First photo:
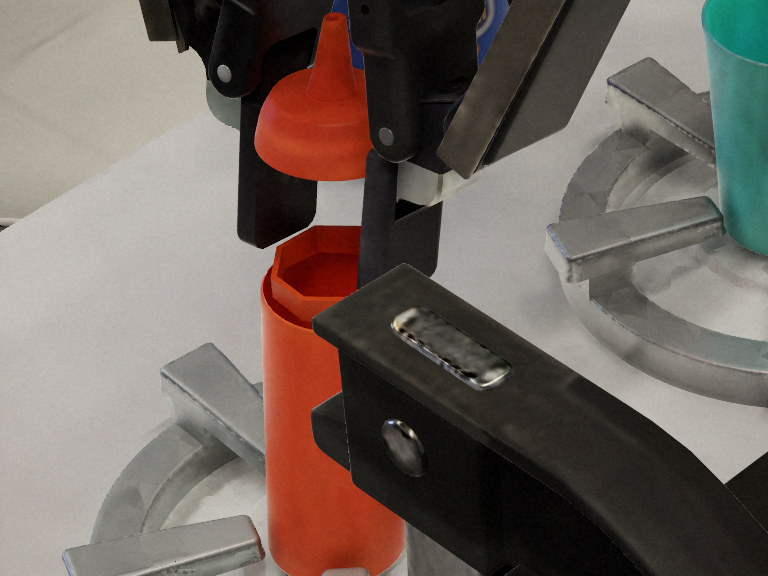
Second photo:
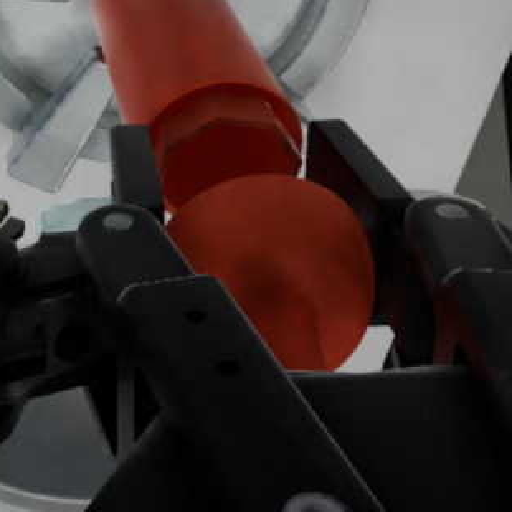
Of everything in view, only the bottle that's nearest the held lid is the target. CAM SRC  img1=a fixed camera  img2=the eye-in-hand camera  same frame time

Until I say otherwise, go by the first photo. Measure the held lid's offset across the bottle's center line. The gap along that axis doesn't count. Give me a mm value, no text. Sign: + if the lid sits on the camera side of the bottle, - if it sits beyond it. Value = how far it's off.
-5.8
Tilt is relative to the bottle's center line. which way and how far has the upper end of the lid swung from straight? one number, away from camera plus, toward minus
+7°
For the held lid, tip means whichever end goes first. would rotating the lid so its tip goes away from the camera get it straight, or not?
yes
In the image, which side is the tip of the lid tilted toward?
Left
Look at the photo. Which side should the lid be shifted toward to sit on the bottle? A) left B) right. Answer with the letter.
A
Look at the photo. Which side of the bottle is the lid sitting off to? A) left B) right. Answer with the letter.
B
